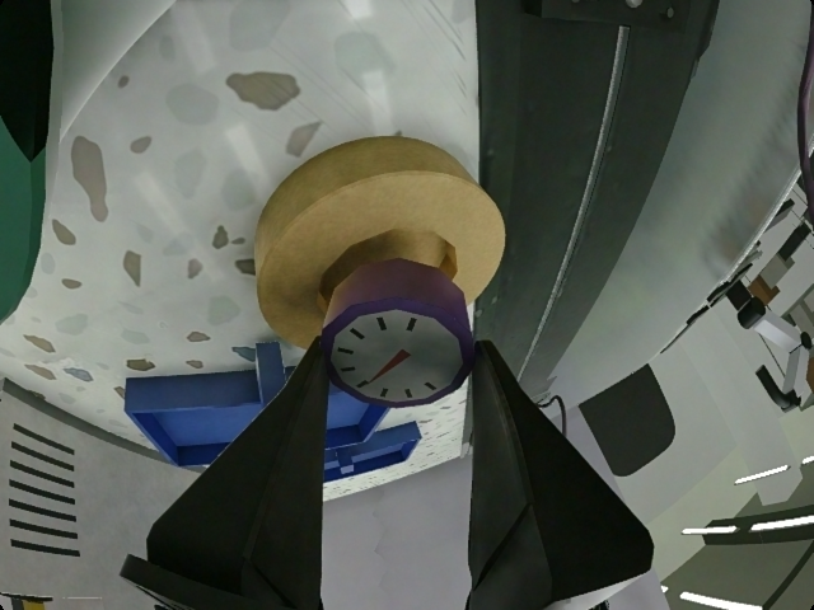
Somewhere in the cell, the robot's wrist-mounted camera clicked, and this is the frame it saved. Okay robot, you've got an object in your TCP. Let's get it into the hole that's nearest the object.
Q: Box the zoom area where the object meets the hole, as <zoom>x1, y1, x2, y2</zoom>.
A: <zoom>250, 140, 490, 380</zoom>
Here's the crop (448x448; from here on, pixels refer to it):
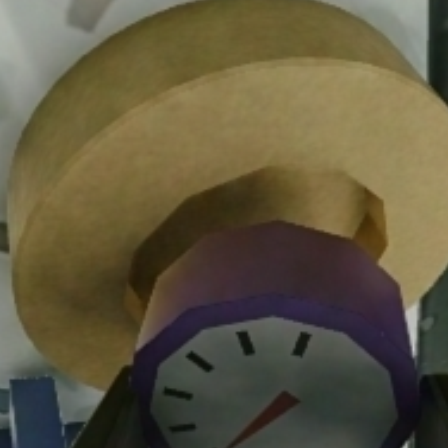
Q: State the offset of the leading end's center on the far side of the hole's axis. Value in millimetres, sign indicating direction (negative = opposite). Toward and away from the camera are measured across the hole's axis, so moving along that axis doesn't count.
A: 1.6
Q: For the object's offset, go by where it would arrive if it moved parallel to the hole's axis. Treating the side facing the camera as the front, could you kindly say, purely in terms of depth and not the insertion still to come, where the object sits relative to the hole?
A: Behind it
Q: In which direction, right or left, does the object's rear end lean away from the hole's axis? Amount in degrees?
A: Left, 15°
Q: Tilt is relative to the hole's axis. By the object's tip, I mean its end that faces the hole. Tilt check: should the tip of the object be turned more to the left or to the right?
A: left
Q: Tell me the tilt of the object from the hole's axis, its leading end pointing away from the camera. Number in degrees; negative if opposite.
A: 21
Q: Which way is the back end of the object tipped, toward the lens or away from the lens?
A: Toward the lens
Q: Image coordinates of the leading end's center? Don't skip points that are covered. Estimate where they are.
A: (277, 334)
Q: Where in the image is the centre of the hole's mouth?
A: (261, 272)
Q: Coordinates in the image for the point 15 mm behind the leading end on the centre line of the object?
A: (274, 392)
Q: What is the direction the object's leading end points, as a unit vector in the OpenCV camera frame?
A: [0.01, -0.61, 0.80]
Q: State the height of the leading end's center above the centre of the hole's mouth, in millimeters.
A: 13.0 mm
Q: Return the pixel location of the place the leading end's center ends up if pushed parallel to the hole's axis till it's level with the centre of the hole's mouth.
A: (255, 280)
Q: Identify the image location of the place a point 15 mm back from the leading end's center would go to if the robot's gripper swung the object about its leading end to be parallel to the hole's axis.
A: (305, 404)
